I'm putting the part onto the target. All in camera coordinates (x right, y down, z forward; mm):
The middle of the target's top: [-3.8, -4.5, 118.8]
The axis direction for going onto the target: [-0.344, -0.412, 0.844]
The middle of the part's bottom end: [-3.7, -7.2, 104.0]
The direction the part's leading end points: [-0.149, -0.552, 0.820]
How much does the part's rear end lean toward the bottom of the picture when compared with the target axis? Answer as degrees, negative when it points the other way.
8
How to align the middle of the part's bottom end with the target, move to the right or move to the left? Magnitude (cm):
Right, 0.41 cm
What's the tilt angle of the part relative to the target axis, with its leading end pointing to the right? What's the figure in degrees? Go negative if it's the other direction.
11
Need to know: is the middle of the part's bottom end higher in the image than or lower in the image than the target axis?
Higher
